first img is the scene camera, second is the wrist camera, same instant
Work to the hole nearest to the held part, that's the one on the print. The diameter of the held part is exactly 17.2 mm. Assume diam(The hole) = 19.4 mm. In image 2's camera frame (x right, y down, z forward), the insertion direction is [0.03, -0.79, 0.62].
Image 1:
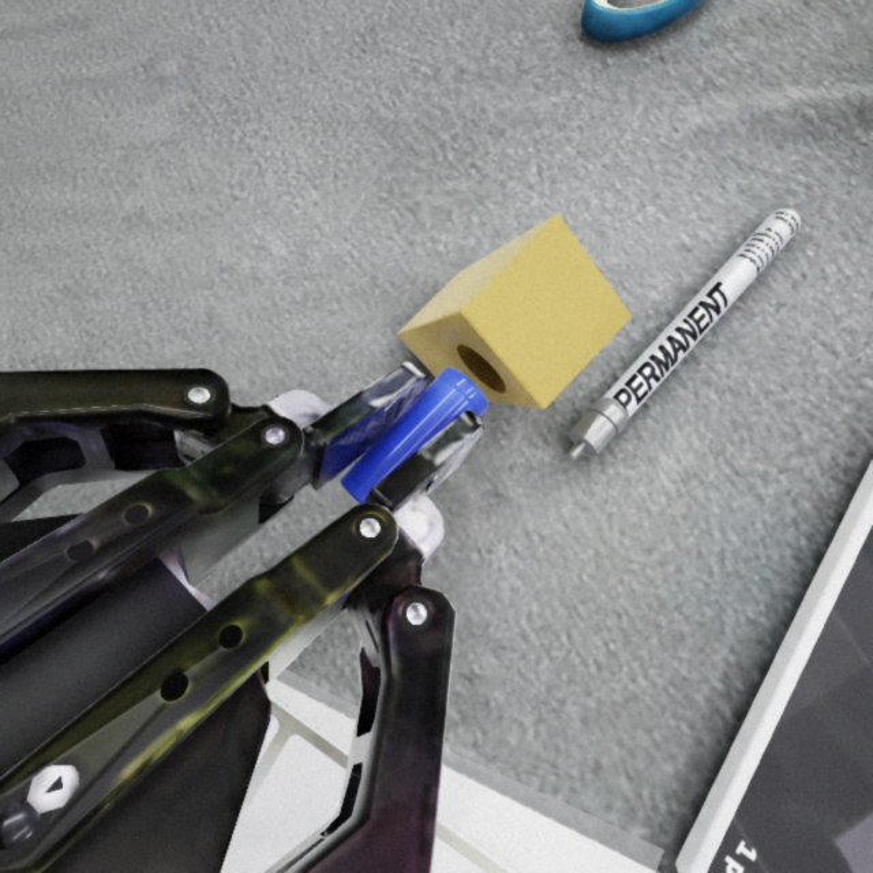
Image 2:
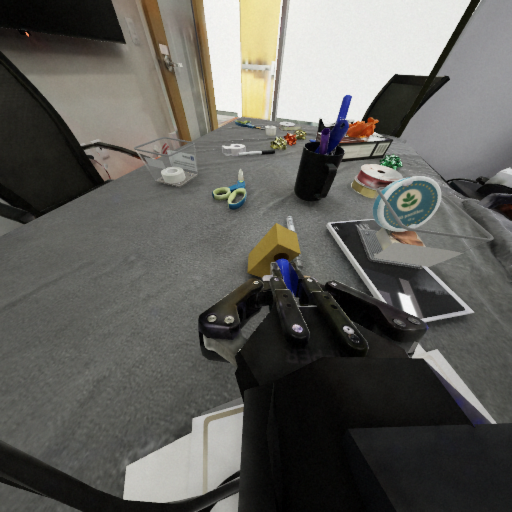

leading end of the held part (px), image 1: [467, 386]
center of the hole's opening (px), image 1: [481, 369]
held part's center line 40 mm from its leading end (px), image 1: [372, 486]
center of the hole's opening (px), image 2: [281, 257]
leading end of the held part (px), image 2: [281, 262]
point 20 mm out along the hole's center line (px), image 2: [282, 271]
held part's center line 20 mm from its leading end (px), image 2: [283, 276]
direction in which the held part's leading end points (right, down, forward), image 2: [0.01, -0.78, 0.63]
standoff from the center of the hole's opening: 6.0 mm
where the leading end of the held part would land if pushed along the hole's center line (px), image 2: [281, 258]
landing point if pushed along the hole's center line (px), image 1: [481, 372]
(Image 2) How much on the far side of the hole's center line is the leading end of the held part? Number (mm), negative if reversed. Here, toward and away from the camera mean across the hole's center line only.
1.9
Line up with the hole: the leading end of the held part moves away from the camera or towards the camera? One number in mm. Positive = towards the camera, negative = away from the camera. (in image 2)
1.9
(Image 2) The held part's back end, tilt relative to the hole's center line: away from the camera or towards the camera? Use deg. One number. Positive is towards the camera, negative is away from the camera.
0.7
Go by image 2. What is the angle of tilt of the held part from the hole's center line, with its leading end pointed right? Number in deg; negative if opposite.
-0.8
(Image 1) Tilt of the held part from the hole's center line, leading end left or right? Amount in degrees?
left, 0.4°
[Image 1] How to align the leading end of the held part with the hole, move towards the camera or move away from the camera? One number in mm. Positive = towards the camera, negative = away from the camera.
1.8
